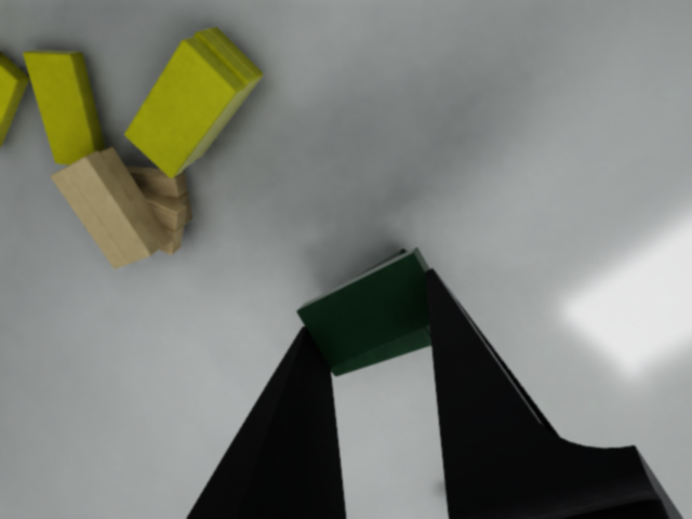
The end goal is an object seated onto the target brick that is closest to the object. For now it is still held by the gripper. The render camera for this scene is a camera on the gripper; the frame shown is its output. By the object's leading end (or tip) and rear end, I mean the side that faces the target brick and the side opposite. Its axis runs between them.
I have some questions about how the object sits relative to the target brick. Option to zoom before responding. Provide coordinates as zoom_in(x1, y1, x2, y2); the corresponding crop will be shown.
zoom_in(250, 130, 570, 450)
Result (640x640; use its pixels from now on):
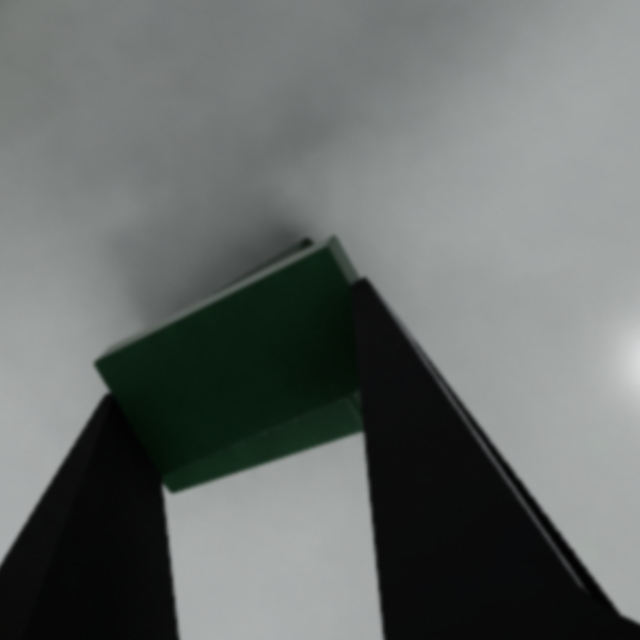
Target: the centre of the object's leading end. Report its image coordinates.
(250, 351)
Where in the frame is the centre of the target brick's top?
(232, 419)
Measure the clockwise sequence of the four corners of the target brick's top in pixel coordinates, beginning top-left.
(102, 408), (305, 328), (373, 432), (169, 498)
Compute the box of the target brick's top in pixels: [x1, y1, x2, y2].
[102, 328, 373, 498]
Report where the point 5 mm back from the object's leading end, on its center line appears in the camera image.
(242, 364)
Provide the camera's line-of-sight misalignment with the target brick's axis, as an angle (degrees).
41
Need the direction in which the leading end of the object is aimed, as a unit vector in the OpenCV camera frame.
[0.29, -0.29, 0.91]
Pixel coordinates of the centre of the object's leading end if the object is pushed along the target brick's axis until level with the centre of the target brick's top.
(260, 329)
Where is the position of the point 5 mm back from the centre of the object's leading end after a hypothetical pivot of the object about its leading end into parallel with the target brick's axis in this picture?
(242, 370)
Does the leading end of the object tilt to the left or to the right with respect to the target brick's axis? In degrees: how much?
4° right
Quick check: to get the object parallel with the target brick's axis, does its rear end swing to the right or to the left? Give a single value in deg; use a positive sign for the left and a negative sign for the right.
-4
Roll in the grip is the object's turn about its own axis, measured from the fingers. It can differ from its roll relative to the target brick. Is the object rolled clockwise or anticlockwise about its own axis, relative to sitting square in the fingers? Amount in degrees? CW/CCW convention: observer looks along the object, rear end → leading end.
1° anticlockwise
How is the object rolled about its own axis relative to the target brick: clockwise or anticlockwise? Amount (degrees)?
1° anticlockwise
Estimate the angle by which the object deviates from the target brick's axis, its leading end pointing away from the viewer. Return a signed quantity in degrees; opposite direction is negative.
12
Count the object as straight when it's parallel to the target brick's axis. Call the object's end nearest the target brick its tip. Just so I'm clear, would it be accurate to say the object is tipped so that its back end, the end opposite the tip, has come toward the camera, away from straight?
Yes
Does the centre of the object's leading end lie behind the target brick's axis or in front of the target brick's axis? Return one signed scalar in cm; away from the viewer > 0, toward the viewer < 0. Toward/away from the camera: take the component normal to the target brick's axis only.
-1.97
